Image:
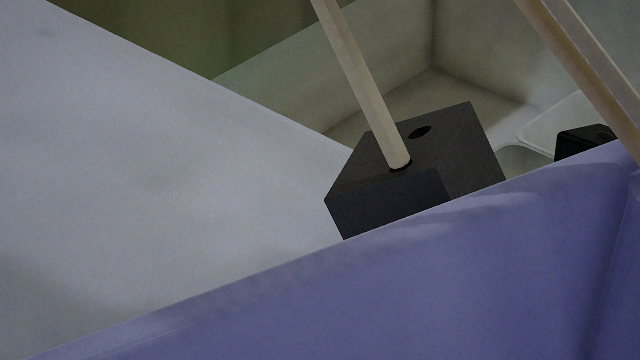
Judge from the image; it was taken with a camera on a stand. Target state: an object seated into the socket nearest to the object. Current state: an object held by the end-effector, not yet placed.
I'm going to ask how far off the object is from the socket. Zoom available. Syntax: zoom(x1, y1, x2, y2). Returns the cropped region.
zoom(330, 80, 450, 200)
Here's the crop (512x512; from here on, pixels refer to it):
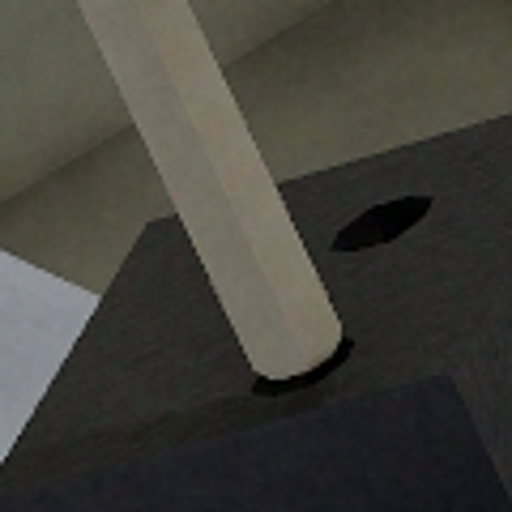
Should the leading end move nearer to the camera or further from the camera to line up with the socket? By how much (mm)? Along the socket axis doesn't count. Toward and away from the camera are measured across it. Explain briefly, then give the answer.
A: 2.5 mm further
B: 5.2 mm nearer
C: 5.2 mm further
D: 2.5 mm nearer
Leading end at (303,361), socket at (303,366)
Gap along the axis ≈ 2.3 mm
Pushed straight in, it lands at (317,390)
Its miss has a component of 27.9 px nearer to the camera
Scale that way ≈ 5.36 px/mm
Offset = 27.9 / 5.36 = 5.2 mm
=> C
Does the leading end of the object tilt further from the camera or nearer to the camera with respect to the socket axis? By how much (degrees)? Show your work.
Leading end at (303,361)
10 mm back along its center line: (240,227)
If it were straight, that would be at (241,231)
The difference has a component of 4.0 px further from the camera
At about 5.11 px/mm, that's 4.0 / 5.11 = 0.8 mm
Its back end leans asin(0.8 / 10) = 5° that way, so its leading end points nearer to the camera
=> Nearer, 5°
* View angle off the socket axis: 69°
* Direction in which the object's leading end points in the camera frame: [0.43, 0.87, 0.26]
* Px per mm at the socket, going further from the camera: 5.3
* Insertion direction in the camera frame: [0.42, 0.84, 0.34]
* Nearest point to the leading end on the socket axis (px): (289,337)
